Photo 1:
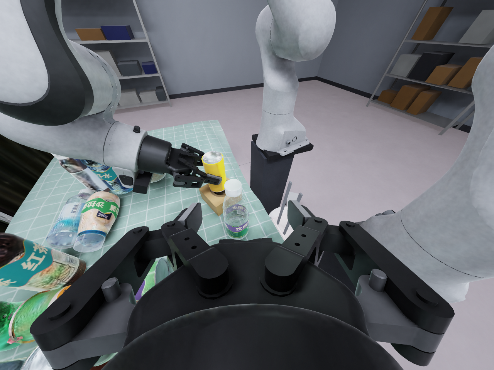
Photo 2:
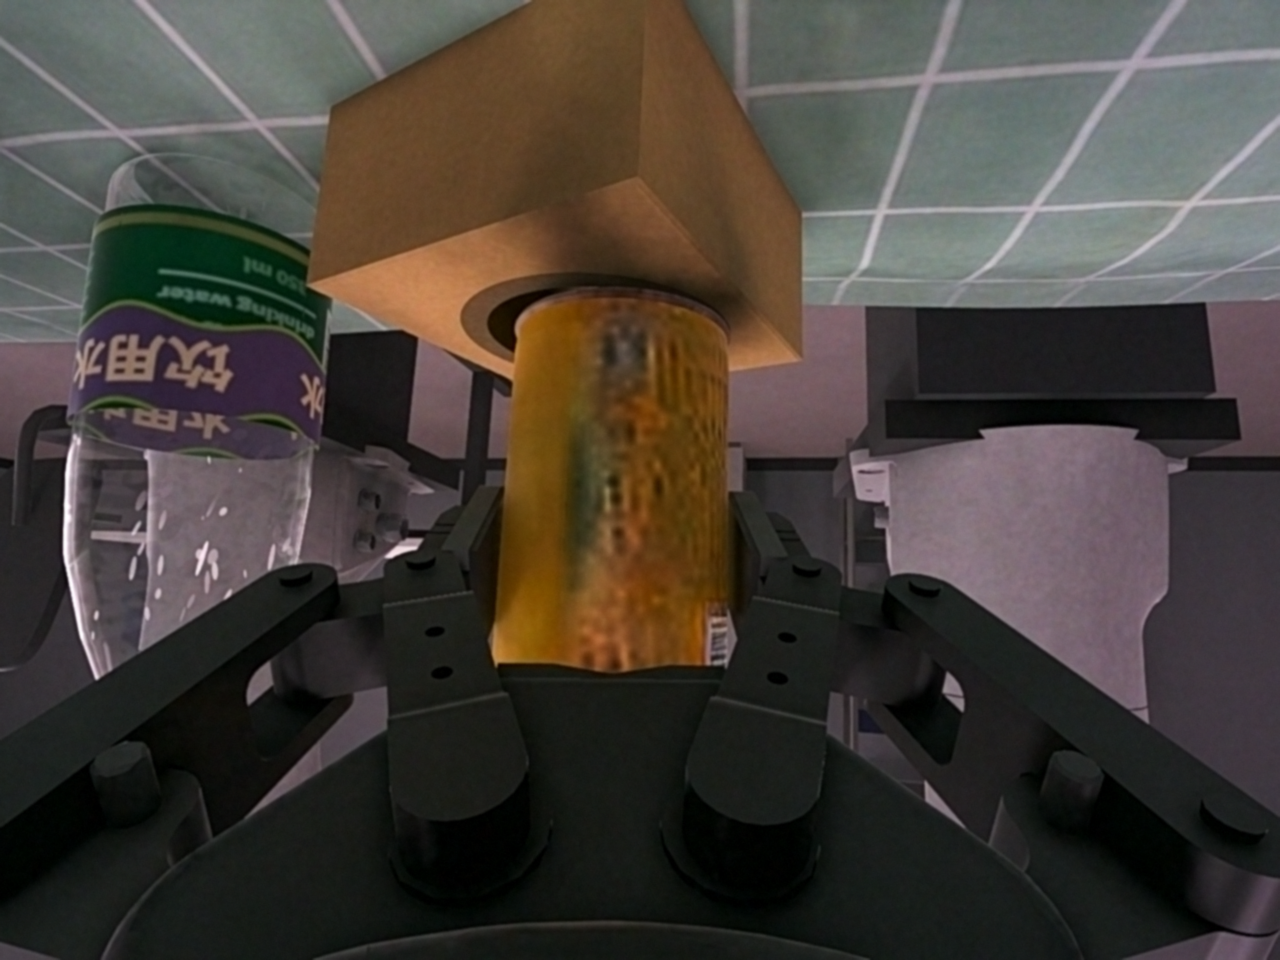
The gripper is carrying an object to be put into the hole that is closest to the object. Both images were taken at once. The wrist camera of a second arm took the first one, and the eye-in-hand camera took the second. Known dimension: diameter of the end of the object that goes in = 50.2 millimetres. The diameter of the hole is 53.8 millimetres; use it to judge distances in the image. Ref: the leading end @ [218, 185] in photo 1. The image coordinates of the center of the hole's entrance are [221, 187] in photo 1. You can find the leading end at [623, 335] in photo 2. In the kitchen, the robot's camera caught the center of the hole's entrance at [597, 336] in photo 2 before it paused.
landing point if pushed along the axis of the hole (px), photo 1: [218, 186]
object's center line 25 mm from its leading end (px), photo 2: [619, 438]
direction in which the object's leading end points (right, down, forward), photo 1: [0.00, 0.68, 0.73]
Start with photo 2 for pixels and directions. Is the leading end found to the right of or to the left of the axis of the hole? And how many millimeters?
6 mm right
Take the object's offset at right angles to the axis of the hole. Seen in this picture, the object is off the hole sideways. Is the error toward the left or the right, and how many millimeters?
Toward the right, 6 mm
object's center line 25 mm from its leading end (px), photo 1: [216, 179]
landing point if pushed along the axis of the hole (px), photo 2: [623, 323]
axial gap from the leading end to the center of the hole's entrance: 3 mm
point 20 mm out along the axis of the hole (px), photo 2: [592, 414]
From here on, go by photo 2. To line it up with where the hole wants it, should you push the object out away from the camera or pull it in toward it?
Push out
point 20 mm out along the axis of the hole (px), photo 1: [220, 182]
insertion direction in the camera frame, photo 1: [0.00, 0.67, 0.74]
